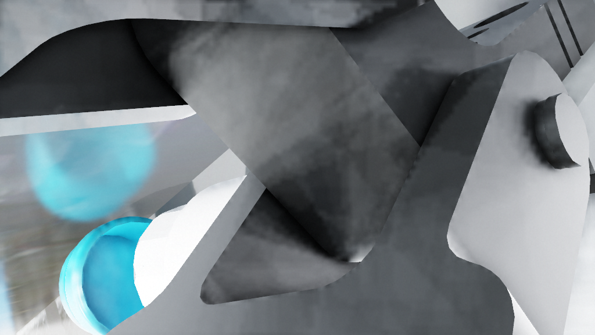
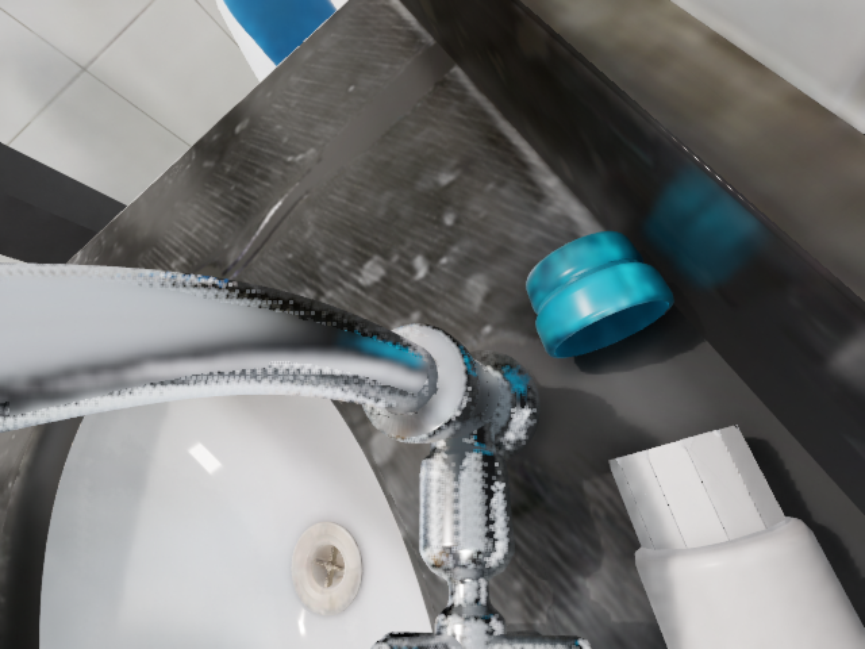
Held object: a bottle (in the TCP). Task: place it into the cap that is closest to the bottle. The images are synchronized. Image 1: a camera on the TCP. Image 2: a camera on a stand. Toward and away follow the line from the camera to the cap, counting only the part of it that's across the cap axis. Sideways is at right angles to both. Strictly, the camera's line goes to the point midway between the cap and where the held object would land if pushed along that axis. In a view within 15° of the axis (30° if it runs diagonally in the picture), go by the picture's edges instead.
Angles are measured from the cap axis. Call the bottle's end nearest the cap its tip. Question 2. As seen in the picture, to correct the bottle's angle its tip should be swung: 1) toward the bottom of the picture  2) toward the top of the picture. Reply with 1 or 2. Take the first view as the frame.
1
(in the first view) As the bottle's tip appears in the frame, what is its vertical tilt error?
Tip tilted up
